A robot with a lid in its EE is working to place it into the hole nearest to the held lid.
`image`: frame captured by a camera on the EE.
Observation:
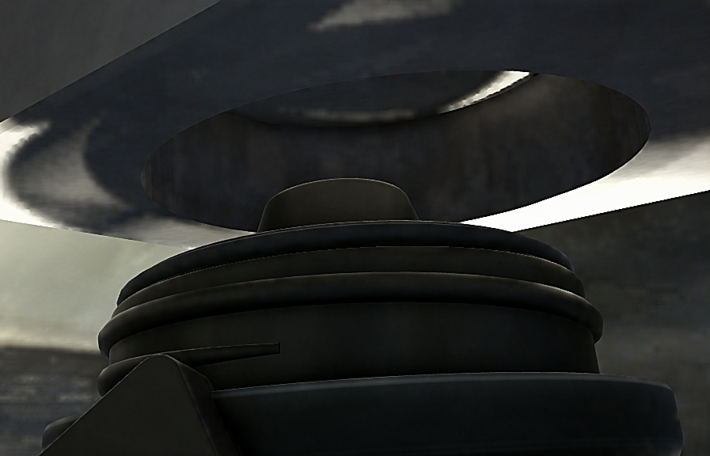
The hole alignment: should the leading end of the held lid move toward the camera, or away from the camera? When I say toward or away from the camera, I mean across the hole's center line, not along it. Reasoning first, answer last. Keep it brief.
Leading end at (336, 205), hole at (389, 178)
Gap along the axis ≈ 2.2 mm
Pushed straight in, it lands at (335, 193)
Its miss has a component of 9.7 px away from the camera
Scale that way ≈ 1.72 px/mm
Offset = 9.7 / 1.72 = 5.6 mm
So: toward
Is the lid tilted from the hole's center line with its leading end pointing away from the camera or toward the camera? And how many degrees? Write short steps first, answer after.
If it were straight, the lid would be seen about 75° from end-on
It's seen about 69° from end-on
Its tail end leans 75 - 69 = 6° toward the camera, so its leading end points away from the camera
So: away, 6°
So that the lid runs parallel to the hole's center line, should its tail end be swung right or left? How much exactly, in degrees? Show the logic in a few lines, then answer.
Leading end at (336, 205)
30 mm back along its center line: (349, 385)
If it were straight, that would be at (350, 386)
The difference has a component of 0.4 px right
At about 6.36 px/mm, that's 0.4 / 6.36 = 0.1 mm
Its tail end leans asin(0.1 / 30) = 0° that way
So: 0°
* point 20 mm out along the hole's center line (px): (401, 301)
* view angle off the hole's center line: 73°
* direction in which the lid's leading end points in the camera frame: [-0.06, -0.94, 0.33]
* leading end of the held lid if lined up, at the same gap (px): (390, 191)
